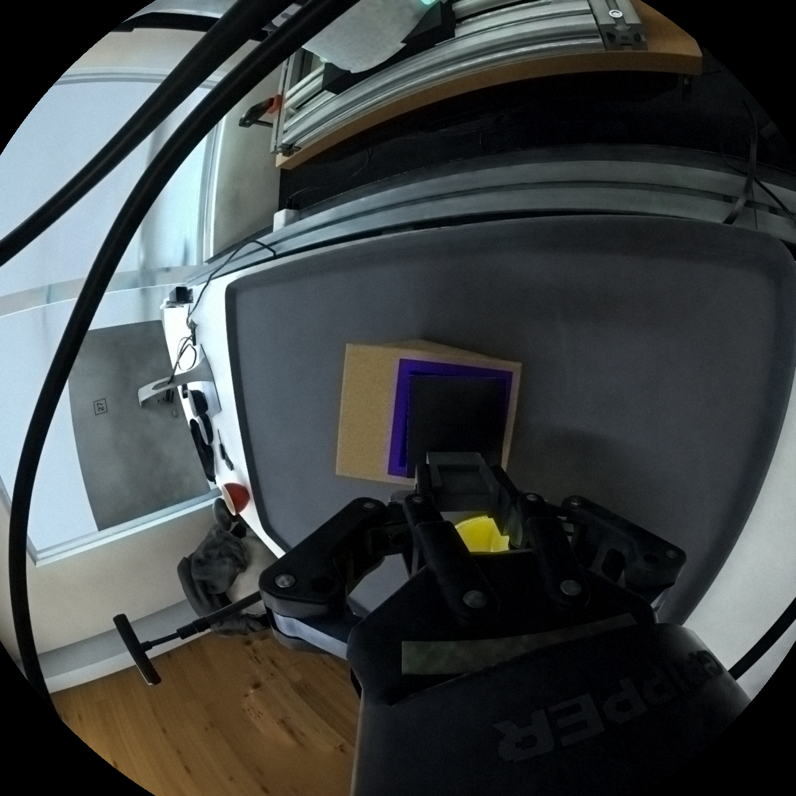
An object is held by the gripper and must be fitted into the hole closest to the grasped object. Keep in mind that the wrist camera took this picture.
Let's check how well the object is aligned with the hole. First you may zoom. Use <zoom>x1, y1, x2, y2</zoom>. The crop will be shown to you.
<zoom>360, 290, 560, 490</zoom>
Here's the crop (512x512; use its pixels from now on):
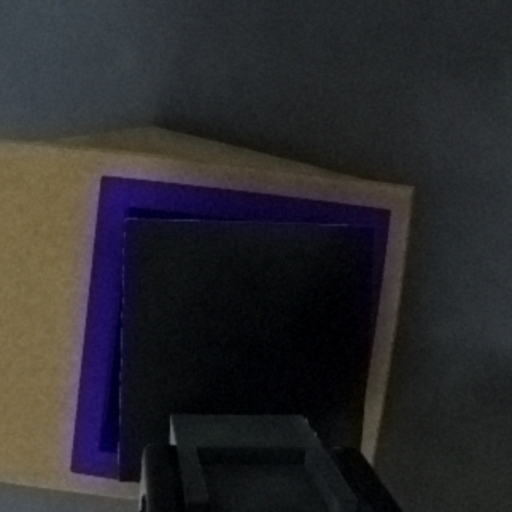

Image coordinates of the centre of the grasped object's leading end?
(244, 351)

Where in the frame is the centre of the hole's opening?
(230, 345)

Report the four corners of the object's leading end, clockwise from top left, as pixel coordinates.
(124, 218), (371, 225), (349, 469), (117, 469)

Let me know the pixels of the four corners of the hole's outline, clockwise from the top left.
(125, 206), (362, 234), (326, 476), (98, 452)

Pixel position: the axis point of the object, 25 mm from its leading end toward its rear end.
(262, 381)

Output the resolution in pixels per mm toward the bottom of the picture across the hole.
3.9

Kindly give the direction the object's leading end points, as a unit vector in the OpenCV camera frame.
[0.03, -0.16, 0.99]

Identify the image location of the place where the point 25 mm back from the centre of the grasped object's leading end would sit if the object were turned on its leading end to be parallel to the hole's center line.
(256, 373)

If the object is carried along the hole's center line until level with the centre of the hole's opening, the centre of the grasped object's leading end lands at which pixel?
(239, 340)

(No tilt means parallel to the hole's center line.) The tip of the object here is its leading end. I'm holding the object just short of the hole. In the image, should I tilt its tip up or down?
Down

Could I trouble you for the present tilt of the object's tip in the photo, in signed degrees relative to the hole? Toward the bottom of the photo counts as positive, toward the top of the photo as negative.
-4°

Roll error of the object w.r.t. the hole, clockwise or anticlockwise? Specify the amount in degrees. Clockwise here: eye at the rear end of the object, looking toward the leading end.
5 deg anticlockwise

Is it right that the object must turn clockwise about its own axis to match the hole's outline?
Yes

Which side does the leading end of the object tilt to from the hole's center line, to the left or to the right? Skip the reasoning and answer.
Left

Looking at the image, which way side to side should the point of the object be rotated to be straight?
Right

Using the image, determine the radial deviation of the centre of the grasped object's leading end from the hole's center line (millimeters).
2.6
